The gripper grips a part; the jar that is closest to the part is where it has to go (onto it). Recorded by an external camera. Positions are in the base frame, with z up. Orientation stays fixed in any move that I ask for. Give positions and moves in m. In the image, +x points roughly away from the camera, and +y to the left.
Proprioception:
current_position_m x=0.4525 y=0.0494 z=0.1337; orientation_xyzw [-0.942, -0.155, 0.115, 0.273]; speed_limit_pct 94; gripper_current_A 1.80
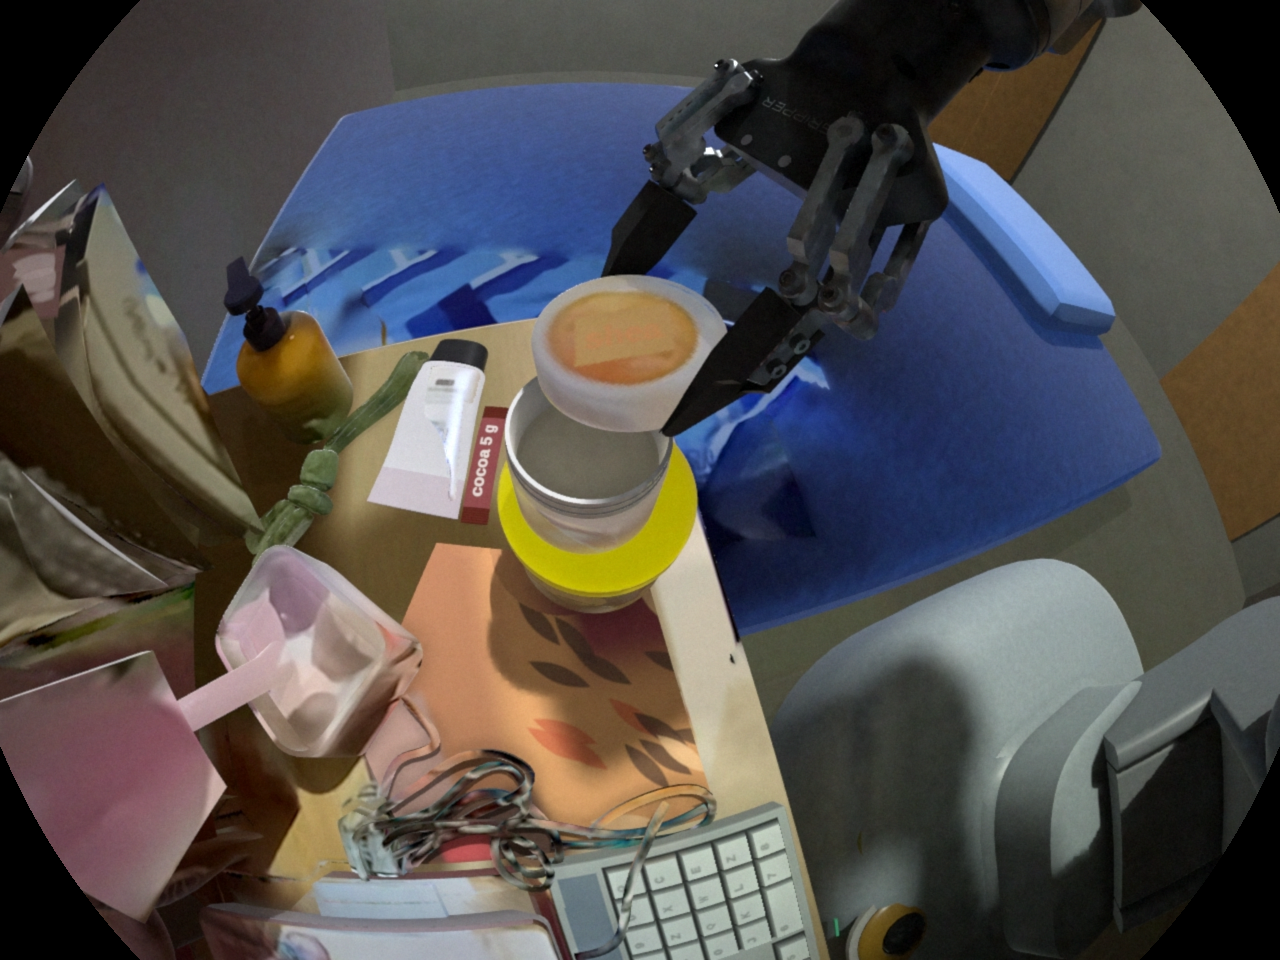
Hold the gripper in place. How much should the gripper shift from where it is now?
x=0.0000 y=0.0000 z=0.0000
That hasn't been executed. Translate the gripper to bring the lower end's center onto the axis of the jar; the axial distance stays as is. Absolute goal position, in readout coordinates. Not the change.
x=0.4301 y=0.0634 z=0.1337
